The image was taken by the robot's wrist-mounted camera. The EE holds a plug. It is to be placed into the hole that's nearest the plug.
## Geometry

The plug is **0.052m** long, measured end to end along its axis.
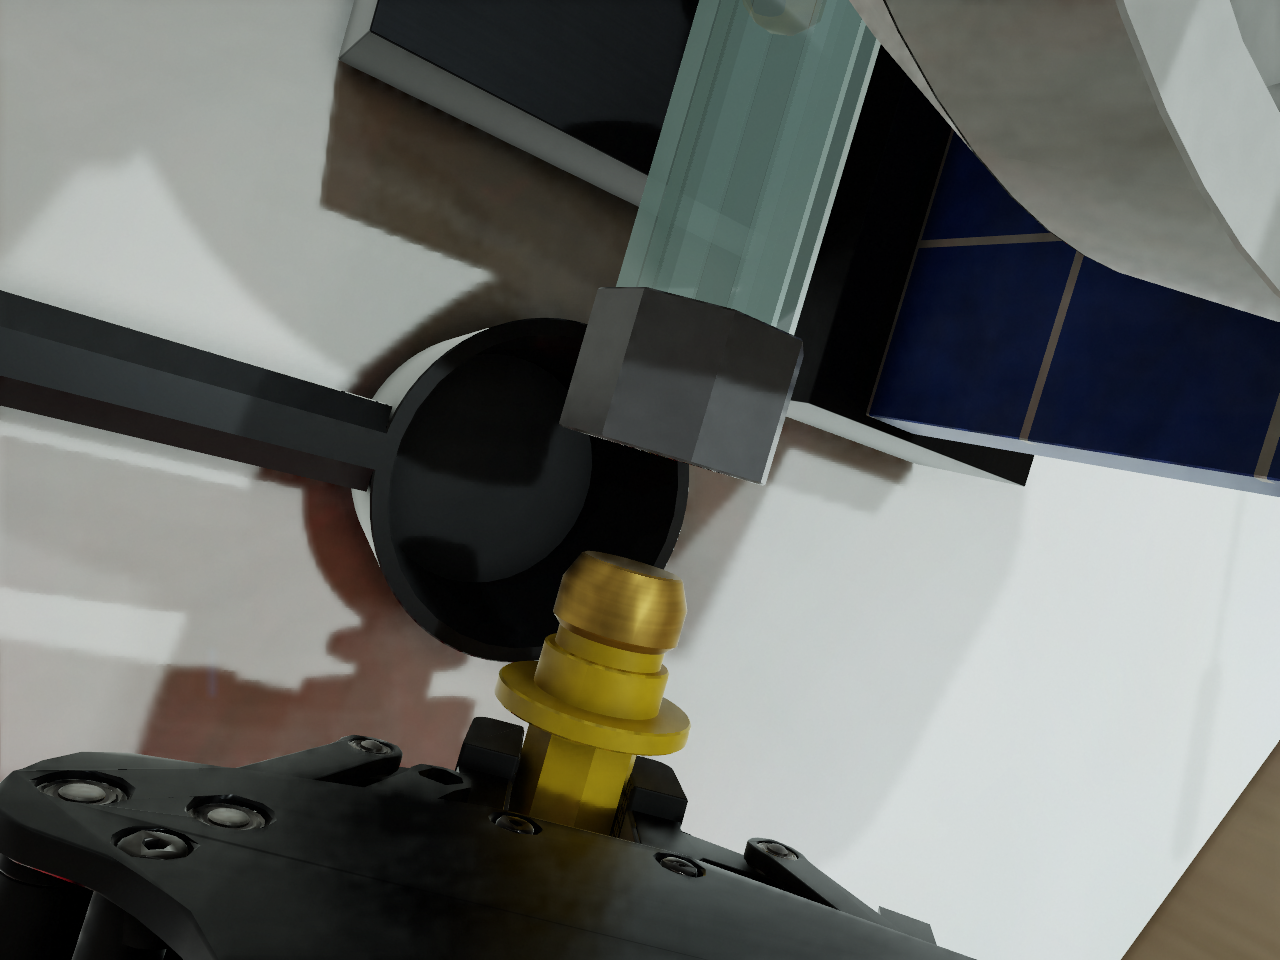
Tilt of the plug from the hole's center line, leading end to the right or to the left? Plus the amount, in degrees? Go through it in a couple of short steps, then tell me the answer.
Leading end at (632, 565)
30 mm back along its center line: (575, 769)
If it were straight, that would be at (573, 767)
The difference has a component of 2.3 px to the right
At about 7.06 px/mm, that's 2.3 / 7.06 = 0.3 mm
Its back end leans asin(0.3 / 30) = 1° that way, so its leading end points to the left
=> left, 1°
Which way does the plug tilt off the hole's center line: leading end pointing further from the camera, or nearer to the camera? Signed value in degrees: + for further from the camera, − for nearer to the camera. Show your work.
If it were straight, the plug would be seen about 97° from end-on
It's seen about 96° from end-on
Its back end leans 97 - 96 = 1° nearer to the camera, so its leading end points further from the camera
=> 1
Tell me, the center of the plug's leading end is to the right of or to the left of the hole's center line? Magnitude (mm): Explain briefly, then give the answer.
Leading end at (632, 565), hole at (663, 456)
Gap along the axis ≈ 15.9 mm
Pushed straight in, it lands at (664, 456)
Its miss has a component of 1.1 px to the right
Scale that way ≈ 7.07 px/mm
Offset = 1.1 / 7.07 = 0.2 mm
=> right, 0.2 mm
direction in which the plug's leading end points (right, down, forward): [0.27, -0.96, -0.01]
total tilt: 1°
